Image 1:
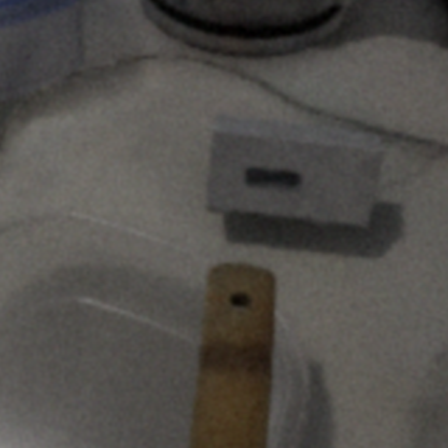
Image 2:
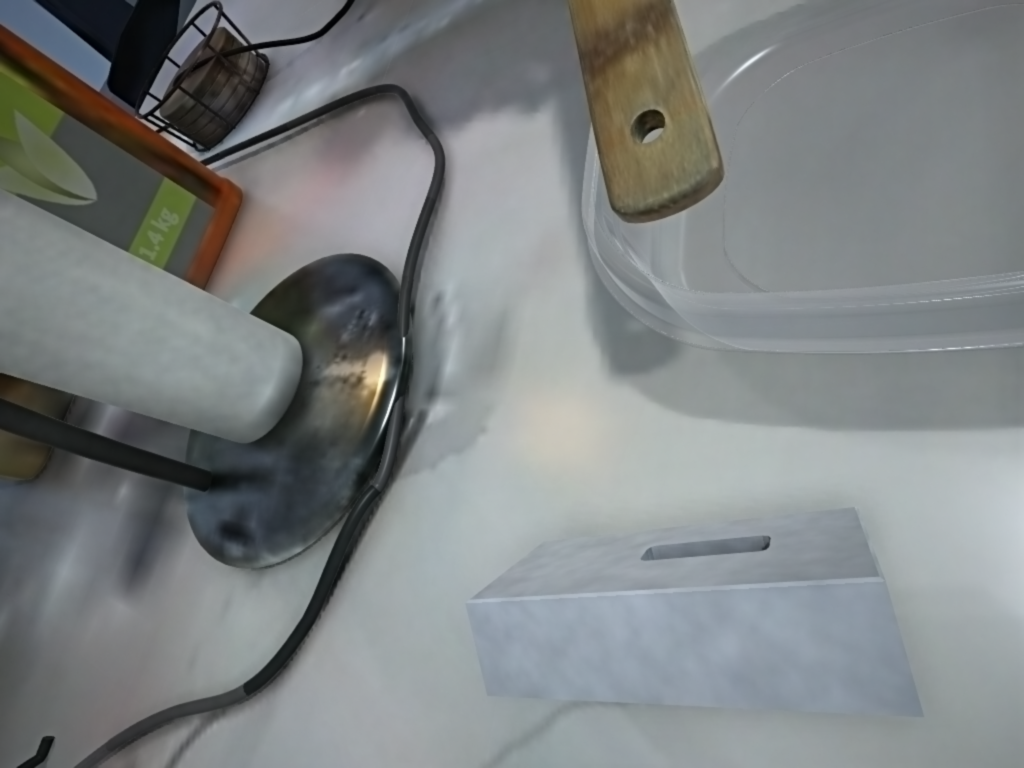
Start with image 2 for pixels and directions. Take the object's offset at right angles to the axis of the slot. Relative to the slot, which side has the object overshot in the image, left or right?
Right
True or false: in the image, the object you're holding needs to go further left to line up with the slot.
True
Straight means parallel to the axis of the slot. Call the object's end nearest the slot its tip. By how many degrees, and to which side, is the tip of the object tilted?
2° to the left
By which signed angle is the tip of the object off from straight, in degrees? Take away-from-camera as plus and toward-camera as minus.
-12°
